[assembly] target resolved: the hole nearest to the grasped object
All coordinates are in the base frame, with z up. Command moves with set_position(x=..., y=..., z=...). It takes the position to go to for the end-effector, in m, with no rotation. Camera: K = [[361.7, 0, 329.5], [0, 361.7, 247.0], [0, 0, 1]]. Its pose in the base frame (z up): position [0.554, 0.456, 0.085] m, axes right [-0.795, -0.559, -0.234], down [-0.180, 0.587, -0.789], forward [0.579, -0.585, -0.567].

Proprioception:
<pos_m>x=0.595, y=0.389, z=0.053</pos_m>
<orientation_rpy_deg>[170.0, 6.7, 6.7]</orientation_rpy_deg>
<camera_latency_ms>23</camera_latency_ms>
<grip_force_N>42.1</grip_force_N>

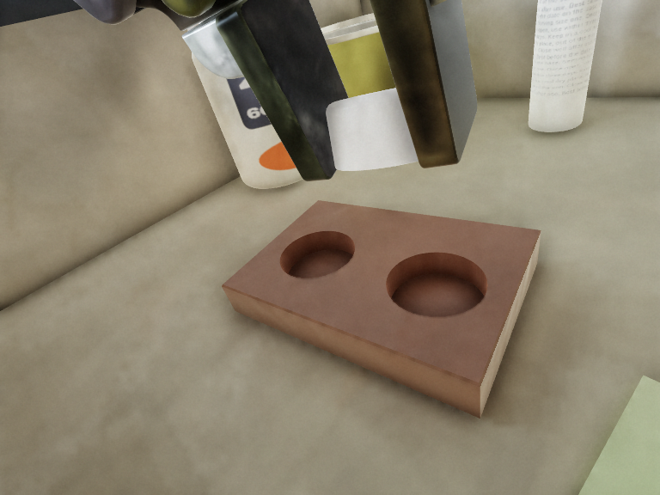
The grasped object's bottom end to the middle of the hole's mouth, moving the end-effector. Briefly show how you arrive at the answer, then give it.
Now at x=0.595, y=0.389, z=0.053
Move by x=-0.008, y=0.000, z=-0.036
x: 0.595 - 0.008 = 0.587
y: 0.389 + 0.000 = 0.389
z: 0.053 - 0.036 = 0.017
Final answer: set_position(x=0.587, y=0.389, z=0.017)
